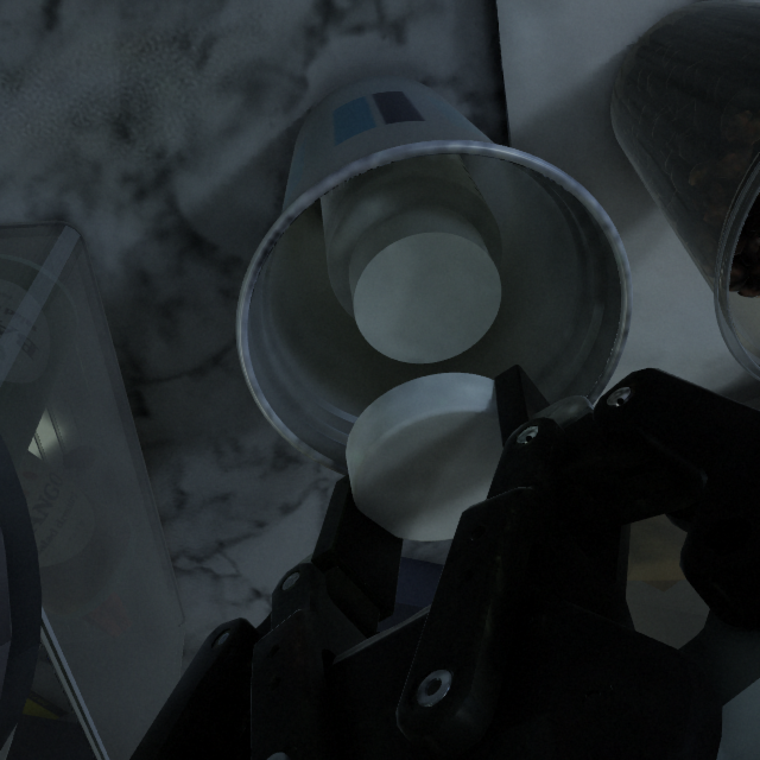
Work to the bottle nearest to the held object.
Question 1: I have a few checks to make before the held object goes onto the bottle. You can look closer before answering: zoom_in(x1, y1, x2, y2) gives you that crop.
zoom_in(250, 200, 640, 590)
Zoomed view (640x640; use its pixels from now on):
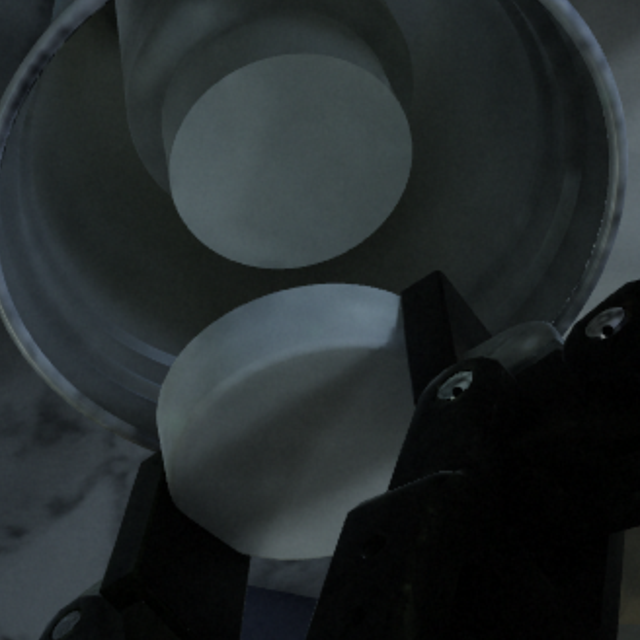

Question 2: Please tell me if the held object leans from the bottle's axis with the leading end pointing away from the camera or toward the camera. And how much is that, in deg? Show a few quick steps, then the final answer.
Leading end at [306, 399]
10 mm back along its center line: [321, 446]
If it were straight, that would be at [318, 443]
The difference has a component of 3.4 px away from the camera
At about 4.86 px/mm, that's 3.4 / 4.86 = 0.7 mm
Its tail end leans asin(0.7 / 10) = 4° that way, so its leading end points toward the camera
So: toward, 4 deg

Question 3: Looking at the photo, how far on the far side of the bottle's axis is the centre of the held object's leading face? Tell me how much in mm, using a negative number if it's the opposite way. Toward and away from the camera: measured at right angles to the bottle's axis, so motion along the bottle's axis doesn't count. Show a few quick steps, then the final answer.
Leading end at [306, 399], bottle at [291, 167]
Gap along the axis ≈ 32.2 mm
Pushed straight on, it lands at [276, 280]
Its miss has a component of 103.8 px away from the camera
Scale that way ≈ 4.85 px/mm
Offset = 103.8 / 4.85 = 21.4 mm
So: +21.4

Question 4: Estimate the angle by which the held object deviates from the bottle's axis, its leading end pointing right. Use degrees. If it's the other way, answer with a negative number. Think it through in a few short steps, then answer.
Leading end at [306, 399]
10 mm back along its center line: [321, 446]
If it were straight, that would be at [318, 443]
The difference has a component of 1.9 px right
At about 6.76 px/mm, that's 1.9 / 6.76 = 0.3 mm
Its tail end leans asin(0.3 / 10) = 2° that way, so its leading end points left
So: -2

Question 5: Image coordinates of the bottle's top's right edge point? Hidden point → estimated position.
[412, 133]

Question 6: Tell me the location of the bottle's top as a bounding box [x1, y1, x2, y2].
[168, 53, 411, 268]

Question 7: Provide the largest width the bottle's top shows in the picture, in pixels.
247 px

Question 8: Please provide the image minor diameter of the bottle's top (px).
208 px

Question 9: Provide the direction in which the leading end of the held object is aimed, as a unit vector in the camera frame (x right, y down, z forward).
[-0.15, -0.63, 0.76]

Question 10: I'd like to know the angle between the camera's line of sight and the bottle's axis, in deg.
32 deg
